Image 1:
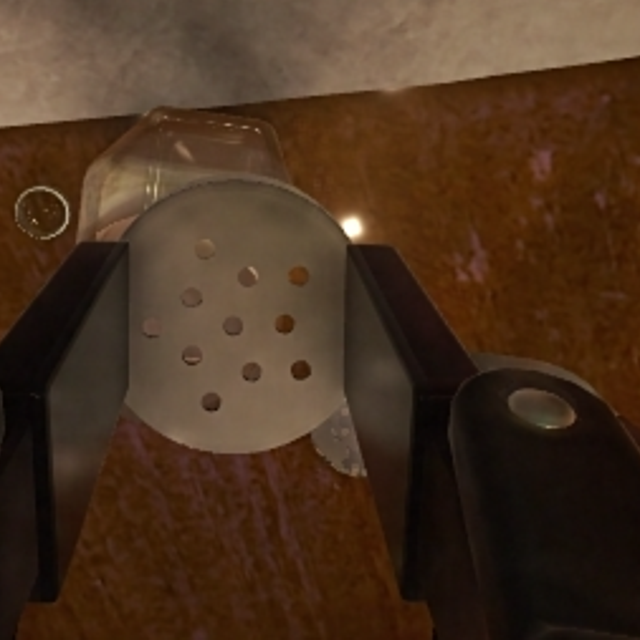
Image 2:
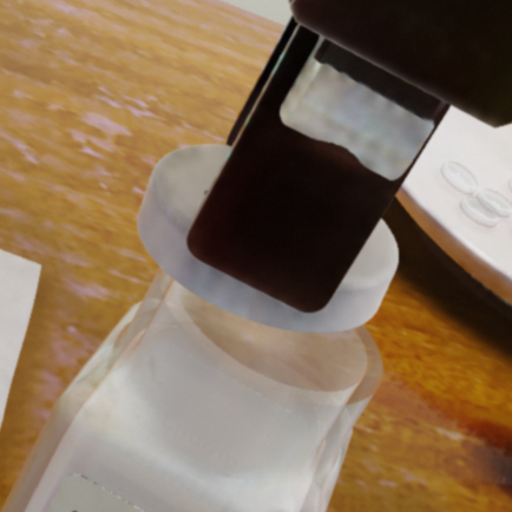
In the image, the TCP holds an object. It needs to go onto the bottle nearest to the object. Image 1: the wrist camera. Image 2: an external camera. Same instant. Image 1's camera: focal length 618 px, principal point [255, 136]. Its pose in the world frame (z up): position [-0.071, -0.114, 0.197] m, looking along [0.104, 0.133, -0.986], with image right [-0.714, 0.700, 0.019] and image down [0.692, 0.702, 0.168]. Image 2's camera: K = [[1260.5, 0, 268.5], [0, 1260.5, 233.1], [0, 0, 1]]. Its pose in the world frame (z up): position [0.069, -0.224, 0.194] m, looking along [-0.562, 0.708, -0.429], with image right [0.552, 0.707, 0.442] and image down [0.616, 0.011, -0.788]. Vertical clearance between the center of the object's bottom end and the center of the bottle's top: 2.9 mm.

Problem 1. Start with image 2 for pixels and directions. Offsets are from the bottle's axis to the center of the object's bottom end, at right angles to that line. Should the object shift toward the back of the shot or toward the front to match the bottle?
Toward the front
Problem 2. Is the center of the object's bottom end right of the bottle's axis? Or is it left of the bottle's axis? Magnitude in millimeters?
6.6 mm left
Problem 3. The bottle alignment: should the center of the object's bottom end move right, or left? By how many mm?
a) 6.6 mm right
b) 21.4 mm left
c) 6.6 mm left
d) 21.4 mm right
a
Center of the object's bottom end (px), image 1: [235, 300]
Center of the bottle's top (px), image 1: [167, 322]
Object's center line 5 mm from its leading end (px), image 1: [235, 311]
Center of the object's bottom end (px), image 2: [260, 255]
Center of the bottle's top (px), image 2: [273, 318]
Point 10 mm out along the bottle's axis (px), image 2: [303, 266]
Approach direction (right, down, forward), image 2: [-0.44, 0.79, 0.43]
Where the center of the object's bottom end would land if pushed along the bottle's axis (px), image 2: [252, 269]
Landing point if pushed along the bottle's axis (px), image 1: [235, 293]
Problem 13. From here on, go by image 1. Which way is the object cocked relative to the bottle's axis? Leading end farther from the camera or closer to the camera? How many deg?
7 deg farther
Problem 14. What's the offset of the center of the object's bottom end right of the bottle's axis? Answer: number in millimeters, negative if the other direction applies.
10.3
